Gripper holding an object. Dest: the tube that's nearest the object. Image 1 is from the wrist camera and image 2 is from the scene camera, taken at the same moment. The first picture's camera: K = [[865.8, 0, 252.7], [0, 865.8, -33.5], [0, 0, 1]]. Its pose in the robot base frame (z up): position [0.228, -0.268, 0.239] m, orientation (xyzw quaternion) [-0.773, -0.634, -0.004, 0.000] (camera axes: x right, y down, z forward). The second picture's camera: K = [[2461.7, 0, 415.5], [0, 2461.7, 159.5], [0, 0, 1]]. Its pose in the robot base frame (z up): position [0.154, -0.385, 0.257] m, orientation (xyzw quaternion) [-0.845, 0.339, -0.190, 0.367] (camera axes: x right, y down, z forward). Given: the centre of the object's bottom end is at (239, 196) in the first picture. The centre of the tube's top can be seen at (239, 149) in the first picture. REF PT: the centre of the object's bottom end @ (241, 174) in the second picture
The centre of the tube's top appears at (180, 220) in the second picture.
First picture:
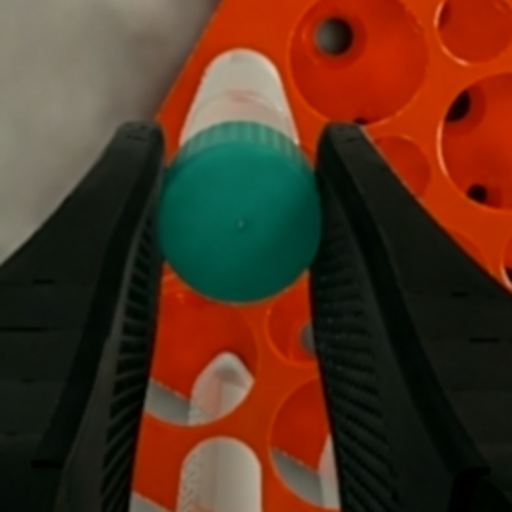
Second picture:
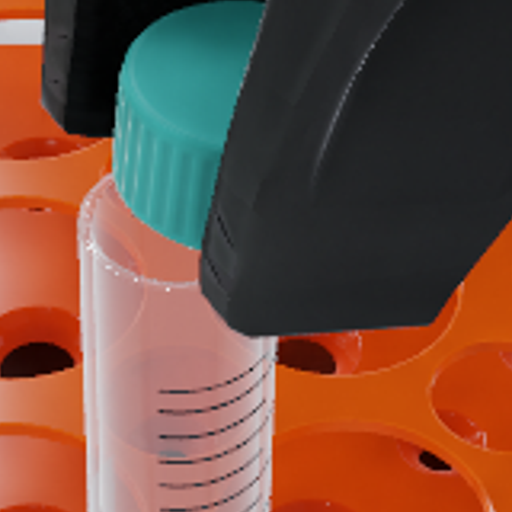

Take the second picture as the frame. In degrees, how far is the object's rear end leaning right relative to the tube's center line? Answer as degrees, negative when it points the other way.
3
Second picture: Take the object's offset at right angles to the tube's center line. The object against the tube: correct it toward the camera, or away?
toward the camera
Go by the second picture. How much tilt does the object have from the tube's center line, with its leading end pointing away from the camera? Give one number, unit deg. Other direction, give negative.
-2
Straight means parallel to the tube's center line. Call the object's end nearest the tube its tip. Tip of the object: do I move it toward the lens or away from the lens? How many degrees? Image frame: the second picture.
Away from the lens, 2°
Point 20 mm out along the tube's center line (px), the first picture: (237, 186)
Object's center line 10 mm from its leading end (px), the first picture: (239, 223)
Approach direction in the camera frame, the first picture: [-0.01, 0.00, 1.00]
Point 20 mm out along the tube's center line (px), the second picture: (182, 30)
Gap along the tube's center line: 2.4 mm
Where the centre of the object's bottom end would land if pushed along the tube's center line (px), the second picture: (241, 195)
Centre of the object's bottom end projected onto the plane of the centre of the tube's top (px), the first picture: (239, 192)
